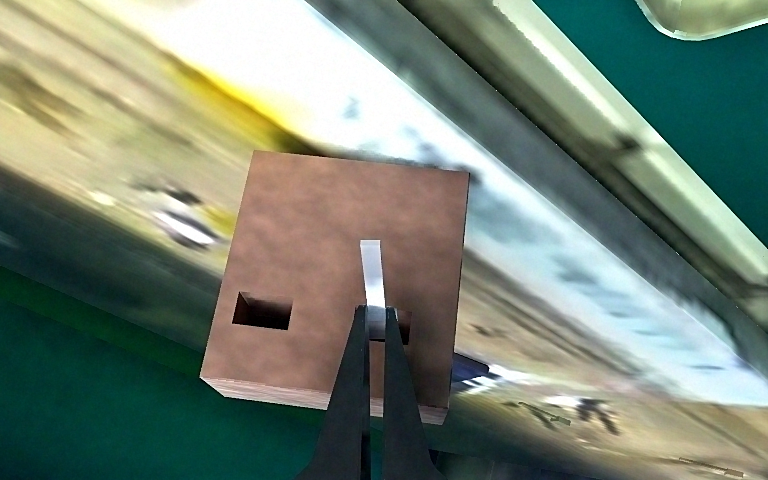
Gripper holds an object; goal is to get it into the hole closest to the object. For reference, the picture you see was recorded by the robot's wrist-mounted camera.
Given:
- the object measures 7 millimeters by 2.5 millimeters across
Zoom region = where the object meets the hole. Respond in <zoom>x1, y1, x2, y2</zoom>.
<zoom>320, 230, 490, 400</zoom>
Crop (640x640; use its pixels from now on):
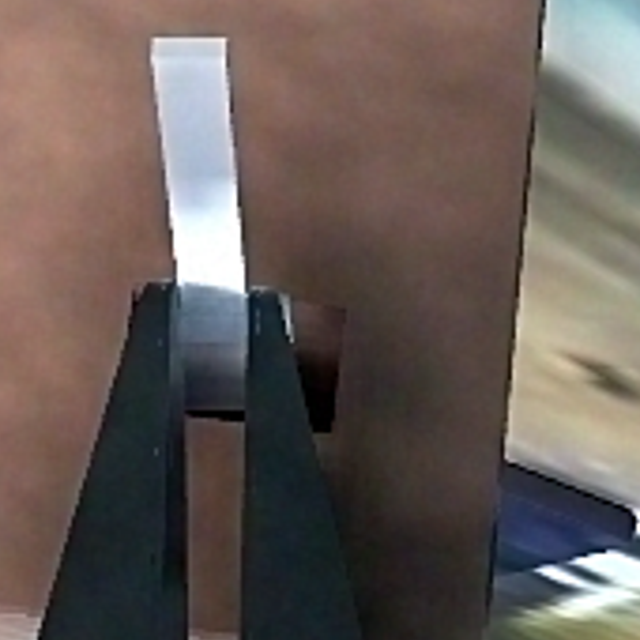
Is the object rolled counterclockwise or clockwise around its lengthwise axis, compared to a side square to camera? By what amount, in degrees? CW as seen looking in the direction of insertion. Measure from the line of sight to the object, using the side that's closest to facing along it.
Clockwise, 7°
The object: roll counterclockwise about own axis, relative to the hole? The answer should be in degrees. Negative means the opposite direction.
+6
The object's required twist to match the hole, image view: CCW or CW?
CW
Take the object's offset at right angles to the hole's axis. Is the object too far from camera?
No
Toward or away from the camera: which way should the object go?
Away from the camera
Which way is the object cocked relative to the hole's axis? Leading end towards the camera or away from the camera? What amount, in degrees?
Towards, 12°
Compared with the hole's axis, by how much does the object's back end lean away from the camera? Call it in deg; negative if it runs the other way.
+12
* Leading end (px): (221, 388)
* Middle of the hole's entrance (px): (231, 357)
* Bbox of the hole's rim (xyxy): [115, 282, 346, 433]
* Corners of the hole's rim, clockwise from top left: (134, 282), (346, 307), (331, 433), (115, 407)
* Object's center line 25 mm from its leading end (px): (192, 104)
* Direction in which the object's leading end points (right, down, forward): [0.04, 0.58, 0.81]
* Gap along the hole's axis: 7.4 mm
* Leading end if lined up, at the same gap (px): (228, 315)
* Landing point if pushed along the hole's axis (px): (225, 426)
